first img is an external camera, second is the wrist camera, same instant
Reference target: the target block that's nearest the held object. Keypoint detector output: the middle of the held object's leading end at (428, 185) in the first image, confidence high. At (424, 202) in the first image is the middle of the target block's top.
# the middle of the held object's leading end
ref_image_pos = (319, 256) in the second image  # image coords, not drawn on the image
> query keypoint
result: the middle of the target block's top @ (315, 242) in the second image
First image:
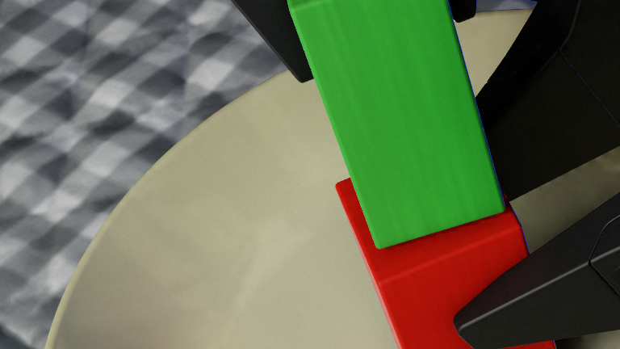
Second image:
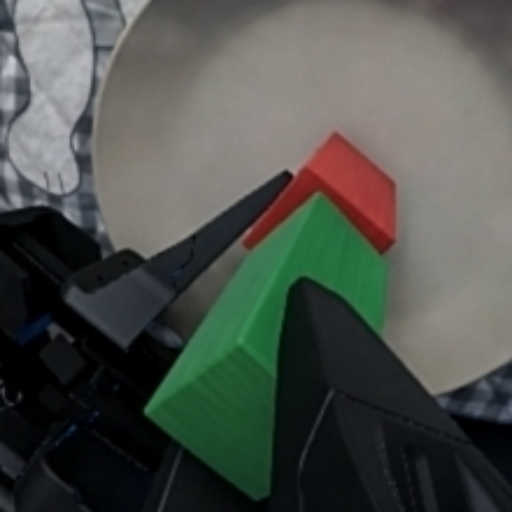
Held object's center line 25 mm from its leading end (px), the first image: (401, 102)
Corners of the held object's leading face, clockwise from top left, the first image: (353, 158), (476, 121), (507, 212), (377, 252)
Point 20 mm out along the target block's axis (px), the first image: (404, 137)
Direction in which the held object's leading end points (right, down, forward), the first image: [0.26, 0.67, 0.70]
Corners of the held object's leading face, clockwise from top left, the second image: (251, 249), (320, 189), (389, 264), (317, 315)
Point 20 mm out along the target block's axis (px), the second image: (301, 275)
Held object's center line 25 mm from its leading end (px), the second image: (301, 301)
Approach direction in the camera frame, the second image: [0.24, -0.52, 0.82]
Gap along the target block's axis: 0.001 m
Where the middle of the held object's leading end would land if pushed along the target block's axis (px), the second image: (319, 254)
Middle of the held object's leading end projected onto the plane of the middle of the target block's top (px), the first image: (429, 188)
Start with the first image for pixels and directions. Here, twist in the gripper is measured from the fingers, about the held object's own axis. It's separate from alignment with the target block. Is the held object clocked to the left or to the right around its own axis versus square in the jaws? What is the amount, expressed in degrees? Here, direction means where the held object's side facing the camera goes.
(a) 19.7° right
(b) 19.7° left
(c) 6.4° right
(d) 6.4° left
d
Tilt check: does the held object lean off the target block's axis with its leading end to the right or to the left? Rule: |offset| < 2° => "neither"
neither
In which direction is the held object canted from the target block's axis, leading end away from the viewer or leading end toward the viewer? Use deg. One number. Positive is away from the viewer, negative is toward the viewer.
0.0
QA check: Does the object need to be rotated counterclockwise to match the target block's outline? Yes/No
Yes
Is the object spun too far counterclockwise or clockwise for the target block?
Clockwise
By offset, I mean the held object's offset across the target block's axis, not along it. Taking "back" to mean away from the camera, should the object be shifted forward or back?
forward
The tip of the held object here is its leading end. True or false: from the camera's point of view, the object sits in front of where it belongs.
False
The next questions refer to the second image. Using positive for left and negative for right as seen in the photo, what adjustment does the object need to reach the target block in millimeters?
+2 mm
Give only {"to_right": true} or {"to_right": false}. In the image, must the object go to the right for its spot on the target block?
{"to_right": false}
